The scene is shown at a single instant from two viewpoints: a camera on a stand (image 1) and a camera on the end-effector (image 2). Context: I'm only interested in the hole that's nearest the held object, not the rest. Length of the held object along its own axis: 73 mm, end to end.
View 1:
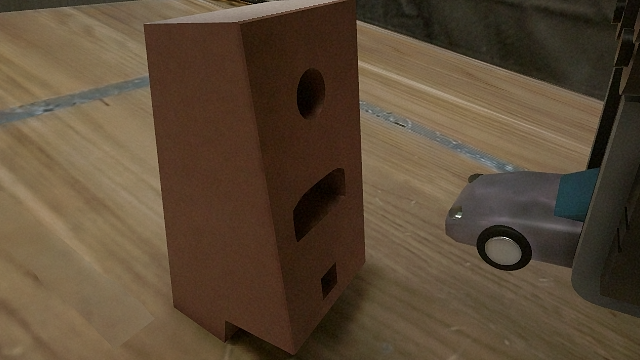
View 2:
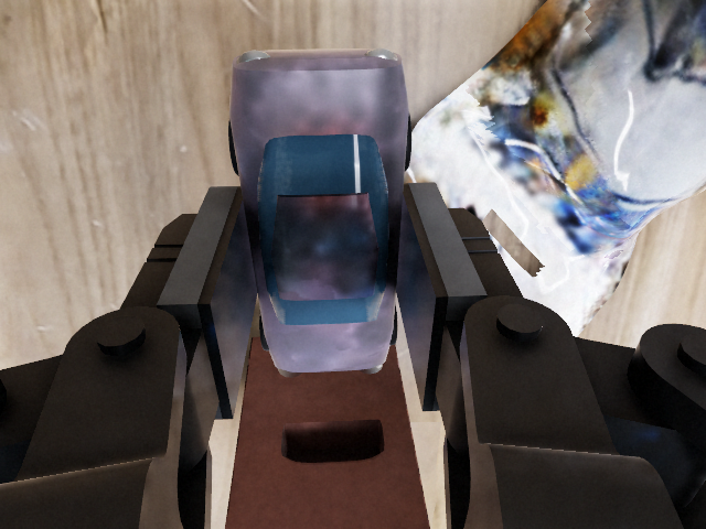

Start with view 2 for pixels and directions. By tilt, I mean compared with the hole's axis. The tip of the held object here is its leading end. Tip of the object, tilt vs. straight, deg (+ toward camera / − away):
-4°

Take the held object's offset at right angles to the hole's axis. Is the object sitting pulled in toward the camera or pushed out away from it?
Pulled in toward the camera, 9 mm.

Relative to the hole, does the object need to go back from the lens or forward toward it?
Back from the lens, 9 mm.
